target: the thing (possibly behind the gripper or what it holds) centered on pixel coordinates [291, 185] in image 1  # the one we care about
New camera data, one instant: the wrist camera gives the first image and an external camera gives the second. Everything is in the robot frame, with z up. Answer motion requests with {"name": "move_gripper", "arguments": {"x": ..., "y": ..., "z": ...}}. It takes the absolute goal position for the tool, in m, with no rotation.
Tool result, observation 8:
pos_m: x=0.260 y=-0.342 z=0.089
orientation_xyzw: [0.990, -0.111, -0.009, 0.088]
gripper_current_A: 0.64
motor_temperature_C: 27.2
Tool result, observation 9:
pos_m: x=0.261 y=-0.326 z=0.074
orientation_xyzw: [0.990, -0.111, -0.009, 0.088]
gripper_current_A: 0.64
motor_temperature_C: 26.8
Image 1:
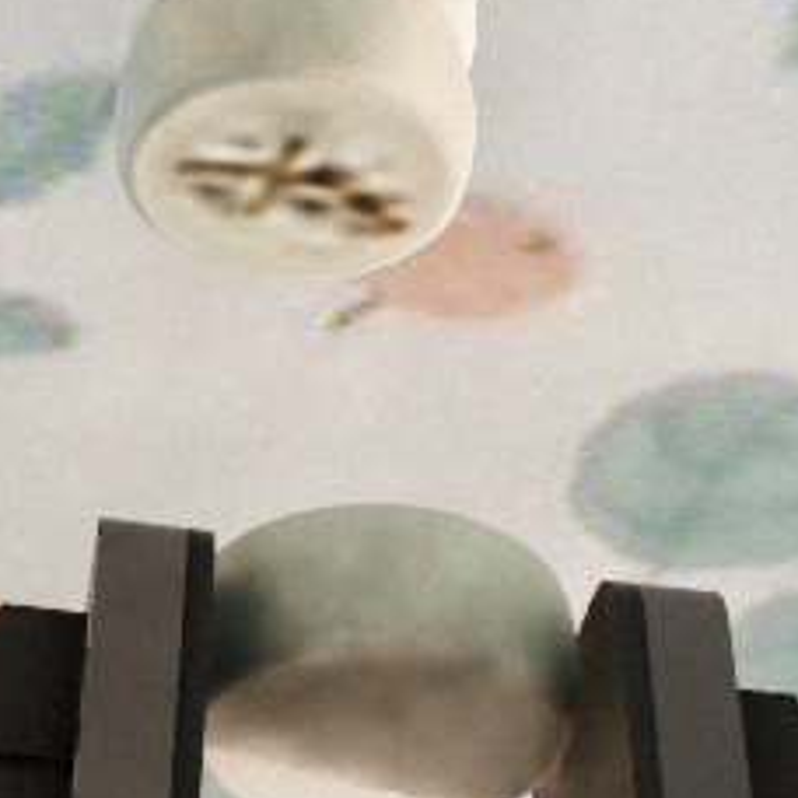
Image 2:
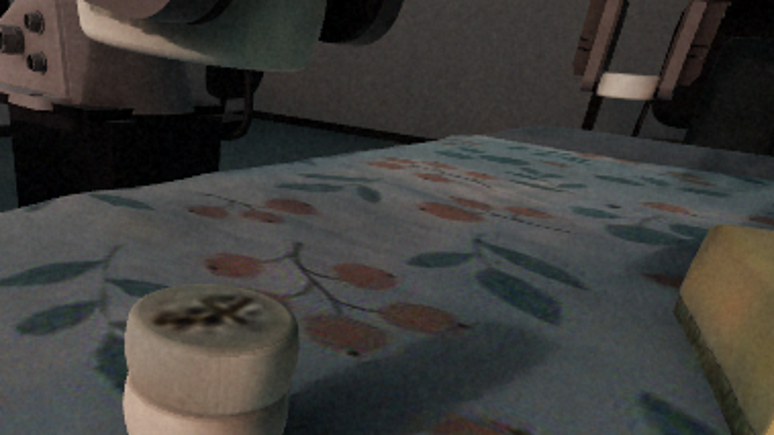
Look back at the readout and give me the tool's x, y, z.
x=0.261 y=-0.326 z=0.074

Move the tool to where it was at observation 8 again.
{"name": "move_gripper", "arguments": {"x": 0.260, "y": -0.342, "z": 0.089}}

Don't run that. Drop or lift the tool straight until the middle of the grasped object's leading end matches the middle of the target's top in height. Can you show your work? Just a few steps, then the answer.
Now at x=0.261 y=-0.326 z=0.074
Move by x=0.000 y=0.000 z=-0.032
x: 0.261 + 0.000 = 0.261
y: -0.326 + 0.000 = -0.326
z: 0.074 - 0.032 = 0.042
So: {"name": "move_gripper", "arguments": {"x": 0.261, "y": -0.326, "z": 0.042}}

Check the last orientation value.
[0.990, -0.111, -0.009, 0.088]
